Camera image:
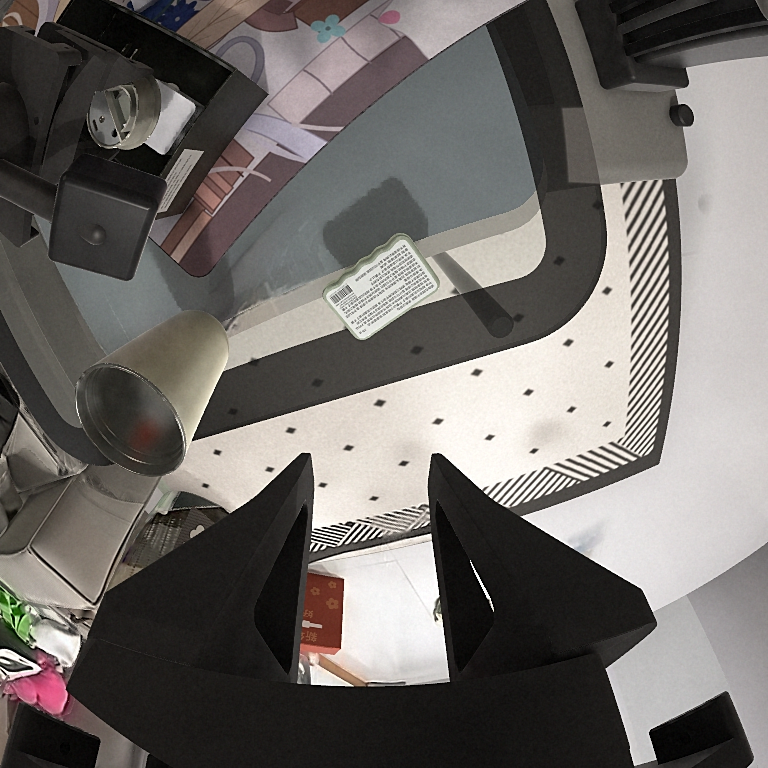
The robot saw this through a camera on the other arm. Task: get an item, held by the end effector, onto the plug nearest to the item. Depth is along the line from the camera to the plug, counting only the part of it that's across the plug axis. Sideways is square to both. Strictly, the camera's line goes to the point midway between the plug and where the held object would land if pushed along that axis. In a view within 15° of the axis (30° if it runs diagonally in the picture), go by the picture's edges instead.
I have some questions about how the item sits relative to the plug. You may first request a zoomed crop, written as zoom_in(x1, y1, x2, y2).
zoom_in(50, 10, 230, 190)
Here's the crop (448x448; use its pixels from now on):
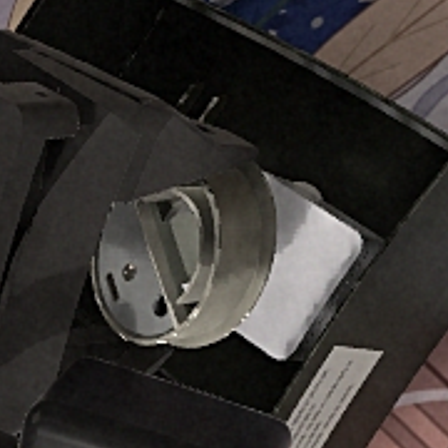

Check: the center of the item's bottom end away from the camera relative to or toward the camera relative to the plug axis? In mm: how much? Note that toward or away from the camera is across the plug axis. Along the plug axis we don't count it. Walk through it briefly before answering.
Leading end at (200, 246), plug at (265, 262)
Gap along the axis ≈ 32.7 mm
Pushed straight on, it lands at (260, 258)
Its miss has a component of 5.6 px away from the camera
Scale that way ≈ 2.61 px/mm
Offset = 5.6 / 2.61 = 2.1 mm
Answer: 2.1 mm away

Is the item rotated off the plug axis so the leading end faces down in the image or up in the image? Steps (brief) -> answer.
Leading end at (200, 246)
10 mm back along its center line: (174, 249)
If it were straight, that would be at (179, 242)
The difference has a component of 8.2 px down in the image
At about 3.82 px/mm, that's 8.2 / 3.82 = 2.1 mm
Its back end leans asin(2.1 / 10) = 12° that way, so its leading end points up in the image
Answer: up

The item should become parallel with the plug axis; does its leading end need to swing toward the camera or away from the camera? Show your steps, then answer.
Leading end at (200, 246)
10 mm back along its center line: (174, 249)
If it were straight, that would be at (179, 242)
The difference has a component of 2.5 px away from the camera
At about 2.75 px/mm, that's 2.5 / 2.75 = 0.9 mm
Its back end leans asin(0.9 / 10) = 5° that way, so its leading end points toward the camera
Answer: away

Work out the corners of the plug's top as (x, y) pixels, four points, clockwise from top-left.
(250, 162), (371, 238), (285, 367), (171, 288)

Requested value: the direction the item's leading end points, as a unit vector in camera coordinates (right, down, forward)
[0.14, -0.63, 0.77]

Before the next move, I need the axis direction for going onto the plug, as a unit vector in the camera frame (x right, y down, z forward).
[-0.03, -0.50, 0.86]
